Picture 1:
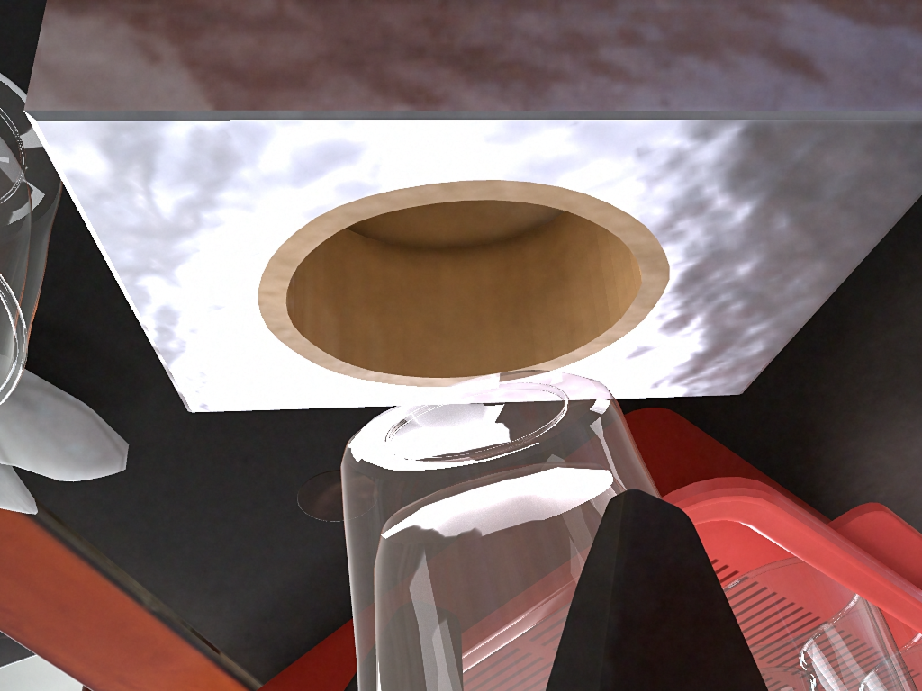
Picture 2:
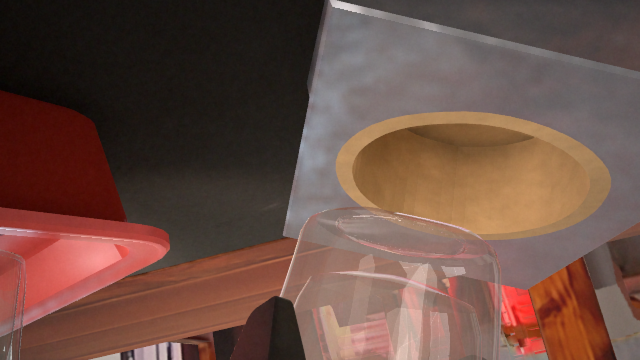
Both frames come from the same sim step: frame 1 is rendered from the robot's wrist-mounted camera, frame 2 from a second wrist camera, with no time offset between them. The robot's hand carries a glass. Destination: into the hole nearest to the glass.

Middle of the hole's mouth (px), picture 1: (463, 304)
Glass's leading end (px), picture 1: (480, 420)
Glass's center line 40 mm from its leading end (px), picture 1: (539, 674)
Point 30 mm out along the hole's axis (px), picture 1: (477, 487)
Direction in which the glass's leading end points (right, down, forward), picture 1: [-0.20, -0.89, 0.42]
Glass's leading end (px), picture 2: (401, 233)
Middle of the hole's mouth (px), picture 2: (464, 187)
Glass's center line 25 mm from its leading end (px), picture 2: (382, 341)
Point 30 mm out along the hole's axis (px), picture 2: (453, 307)
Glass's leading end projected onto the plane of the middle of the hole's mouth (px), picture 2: (408, 180)
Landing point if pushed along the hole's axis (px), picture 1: (474, 342)

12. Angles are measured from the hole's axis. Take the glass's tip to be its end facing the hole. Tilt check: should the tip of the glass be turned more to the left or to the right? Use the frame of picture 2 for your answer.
left

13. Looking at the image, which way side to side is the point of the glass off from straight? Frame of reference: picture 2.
Right

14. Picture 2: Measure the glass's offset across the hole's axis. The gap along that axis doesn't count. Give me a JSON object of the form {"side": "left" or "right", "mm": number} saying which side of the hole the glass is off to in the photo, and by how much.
{"side": "left", "mm": 13.4}

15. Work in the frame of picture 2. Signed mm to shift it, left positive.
-13.4 mm

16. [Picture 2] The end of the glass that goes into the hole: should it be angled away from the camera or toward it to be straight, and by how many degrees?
Away from the camera, 8°

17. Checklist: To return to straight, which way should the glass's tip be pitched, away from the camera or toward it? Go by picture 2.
The tip should be pitched 8° away from the camera.
